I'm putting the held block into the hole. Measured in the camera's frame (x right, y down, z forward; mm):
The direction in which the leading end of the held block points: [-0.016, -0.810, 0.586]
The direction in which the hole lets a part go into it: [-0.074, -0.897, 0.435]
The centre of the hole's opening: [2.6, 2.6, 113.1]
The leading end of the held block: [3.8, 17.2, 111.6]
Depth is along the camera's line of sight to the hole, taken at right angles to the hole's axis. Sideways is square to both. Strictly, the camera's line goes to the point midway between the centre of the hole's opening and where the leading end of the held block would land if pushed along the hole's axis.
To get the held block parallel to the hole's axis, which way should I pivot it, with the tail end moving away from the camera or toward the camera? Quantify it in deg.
Away, 10 degrees

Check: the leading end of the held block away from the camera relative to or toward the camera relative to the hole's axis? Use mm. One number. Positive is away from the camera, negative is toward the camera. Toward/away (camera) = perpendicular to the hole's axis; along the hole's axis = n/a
5.0

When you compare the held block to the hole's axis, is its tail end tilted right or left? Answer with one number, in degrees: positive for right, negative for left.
-3
